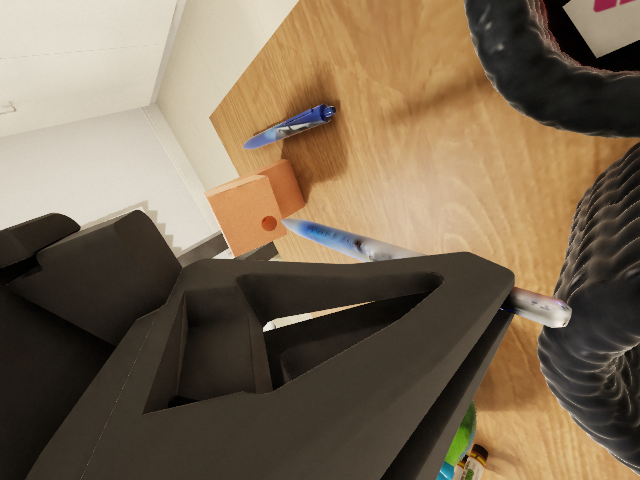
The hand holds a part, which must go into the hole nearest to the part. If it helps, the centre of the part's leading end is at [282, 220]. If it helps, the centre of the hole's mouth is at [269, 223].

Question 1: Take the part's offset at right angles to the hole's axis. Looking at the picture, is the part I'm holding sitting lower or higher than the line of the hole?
higher
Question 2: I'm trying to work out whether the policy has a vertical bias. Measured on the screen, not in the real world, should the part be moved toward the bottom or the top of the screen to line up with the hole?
Bottom
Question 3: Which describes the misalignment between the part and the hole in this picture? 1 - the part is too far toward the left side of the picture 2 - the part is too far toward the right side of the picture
2
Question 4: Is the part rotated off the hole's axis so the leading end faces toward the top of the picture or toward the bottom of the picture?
down
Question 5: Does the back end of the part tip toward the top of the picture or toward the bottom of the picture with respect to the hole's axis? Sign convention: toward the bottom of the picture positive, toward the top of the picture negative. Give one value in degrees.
-1.7
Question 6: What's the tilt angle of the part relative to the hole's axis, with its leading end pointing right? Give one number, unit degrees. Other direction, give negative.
-5.4
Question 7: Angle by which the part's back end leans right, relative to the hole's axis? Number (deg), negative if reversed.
5.4
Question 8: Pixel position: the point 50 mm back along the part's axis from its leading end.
[321, 234]
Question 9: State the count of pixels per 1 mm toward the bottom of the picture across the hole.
1.3
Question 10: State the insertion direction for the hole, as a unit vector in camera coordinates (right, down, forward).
[-0.43, -0.24, 0.87]
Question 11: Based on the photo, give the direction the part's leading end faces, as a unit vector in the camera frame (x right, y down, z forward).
[-0.51, -0.20, 0.83]
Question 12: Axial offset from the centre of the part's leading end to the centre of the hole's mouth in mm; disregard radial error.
29.0 mm
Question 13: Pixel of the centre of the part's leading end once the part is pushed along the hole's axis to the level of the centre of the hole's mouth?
[270, 213]
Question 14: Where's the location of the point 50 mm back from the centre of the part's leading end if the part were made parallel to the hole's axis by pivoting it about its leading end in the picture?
[313, 238]
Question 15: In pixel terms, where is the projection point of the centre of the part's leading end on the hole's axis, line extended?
[280, 231]
